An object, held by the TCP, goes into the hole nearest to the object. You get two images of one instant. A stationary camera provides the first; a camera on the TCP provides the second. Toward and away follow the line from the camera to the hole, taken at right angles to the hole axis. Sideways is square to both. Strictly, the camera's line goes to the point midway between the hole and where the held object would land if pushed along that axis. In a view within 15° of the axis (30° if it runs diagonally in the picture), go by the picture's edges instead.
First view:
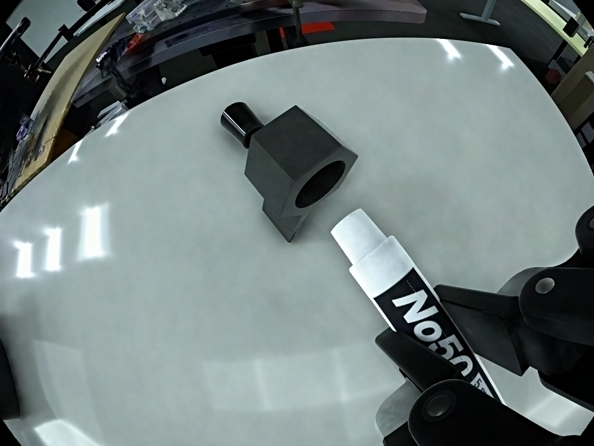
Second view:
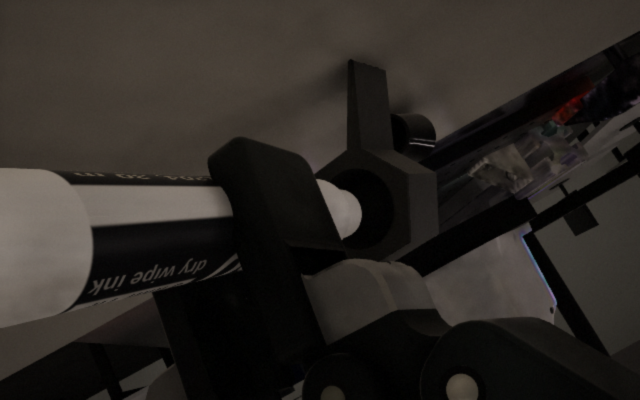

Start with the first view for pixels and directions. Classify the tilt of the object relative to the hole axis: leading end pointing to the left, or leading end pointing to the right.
Right
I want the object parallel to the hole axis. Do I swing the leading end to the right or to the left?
Left
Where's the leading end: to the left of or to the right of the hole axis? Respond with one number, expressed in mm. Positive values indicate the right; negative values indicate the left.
-1.8
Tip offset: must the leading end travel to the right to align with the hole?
Yes
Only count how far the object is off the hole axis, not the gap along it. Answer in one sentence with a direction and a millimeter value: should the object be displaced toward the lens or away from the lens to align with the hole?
It should be displaced 2.1 mm away from the lens.
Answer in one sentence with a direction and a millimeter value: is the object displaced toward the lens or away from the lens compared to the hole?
It is displaced 2.1 mm toward the lens.
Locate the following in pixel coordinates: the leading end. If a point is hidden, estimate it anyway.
(346, 221)
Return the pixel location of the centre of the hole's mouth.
(321, 185)
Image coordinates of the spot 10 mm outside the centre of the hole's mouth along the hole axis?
(341, 206)
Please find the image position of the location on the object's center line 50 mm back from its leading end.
(438, 347)
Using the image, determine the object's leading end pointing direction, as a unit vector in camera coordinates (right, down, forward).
[-0.56, -0.77, 0.30]
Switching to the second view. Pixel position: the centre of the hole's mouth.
(356, 209)
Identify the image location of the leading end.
(339, 213)
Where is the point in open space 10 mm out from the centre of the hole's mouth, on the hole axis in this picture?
(338, 211)
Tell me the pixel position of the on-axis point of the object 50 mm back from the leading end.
(219, 225)
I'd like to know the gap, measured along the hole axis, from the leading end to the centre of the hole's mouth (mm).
14.9 mm
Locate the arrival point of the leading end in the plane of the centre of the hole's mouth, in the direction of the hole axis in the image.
(365, 210)
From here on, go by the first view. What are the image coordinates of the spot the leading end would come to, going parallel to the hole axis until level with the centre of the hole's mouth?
(315, 187)
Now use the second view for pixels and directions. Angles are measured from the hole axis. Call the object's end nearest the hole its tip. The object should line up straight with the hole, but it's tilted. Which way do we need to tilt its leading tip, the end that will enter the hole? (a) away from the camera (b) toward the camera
b
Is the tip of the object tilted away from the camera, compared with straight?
Yes
